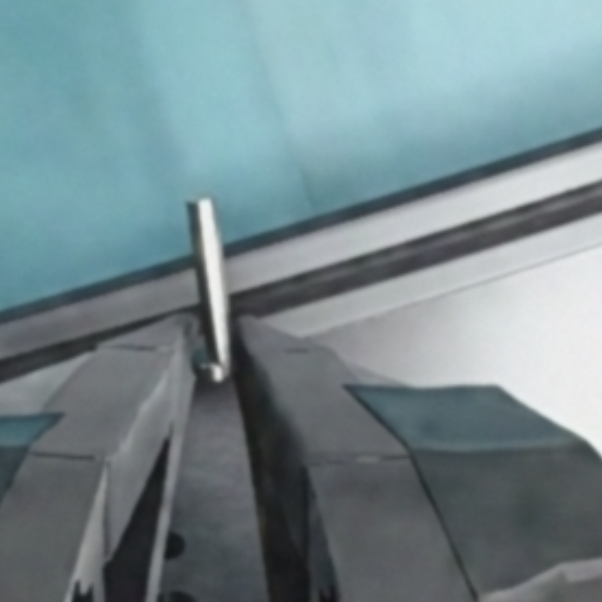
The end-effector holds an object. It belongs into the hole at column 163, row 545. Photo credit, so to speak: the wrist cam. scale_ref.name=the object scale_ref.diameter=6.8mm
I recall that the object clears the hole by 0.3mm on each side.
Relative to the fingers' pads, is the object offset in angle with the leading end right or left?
Right
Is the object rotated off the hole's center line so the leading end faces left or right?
Right
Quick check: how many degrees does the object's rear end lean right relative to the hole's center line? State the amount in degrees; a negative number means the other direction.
-8
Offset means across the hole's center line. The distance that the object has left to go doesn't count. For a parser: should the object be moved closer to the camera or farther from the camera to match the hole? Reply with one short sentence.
It should be moved closer to the camera.
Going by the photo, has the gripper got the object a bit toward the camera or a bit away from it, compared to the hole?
A bit away from the camera, 3.8 mm.
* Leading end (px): (215, 370)
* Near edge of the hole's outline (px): (162, 559)
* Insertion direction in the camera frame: [-0.04, 0.95, 0.32]
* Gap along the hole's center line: 30.5 mm
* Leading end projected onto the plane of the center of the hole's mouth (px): (211, 531)
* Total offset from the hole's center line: 8.7 mm
